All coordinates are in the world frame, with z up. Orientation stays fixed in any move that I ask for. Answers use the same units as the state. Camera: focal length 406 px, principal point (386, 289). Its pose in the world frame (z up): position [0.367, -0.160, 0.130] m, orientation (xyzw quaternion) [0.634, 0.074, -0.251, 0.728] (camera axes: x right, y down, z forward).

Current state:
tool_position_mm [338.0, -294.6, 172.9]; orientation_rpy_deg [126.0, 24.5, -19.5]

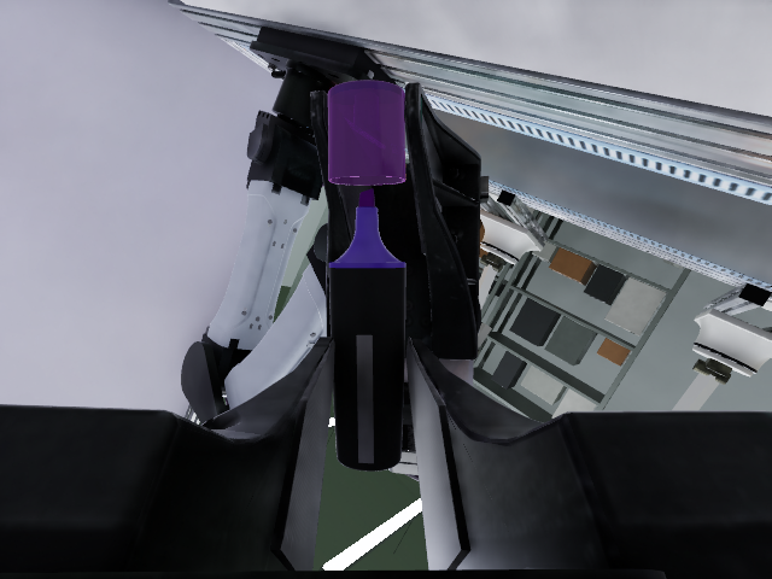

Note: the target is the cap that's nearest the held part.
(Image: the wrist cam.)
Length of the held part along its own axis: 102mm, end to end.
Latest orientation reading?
[126.0, 24.5, -19.5]

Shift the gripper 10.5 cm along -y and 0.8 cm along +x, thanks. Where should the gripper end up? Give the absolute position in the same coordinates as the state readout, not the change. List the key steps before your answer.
Now at [338.0, -294.6, 172.9]
Move by [8.0, -105.0, 0.0]
x: 338.0 + 8.0 = 346.0
y: -294.6 - 105.0 = -399.6
z: 172.9 + 0.0 = 172.9
Final answer: [346.0, -399.6, 172.9]
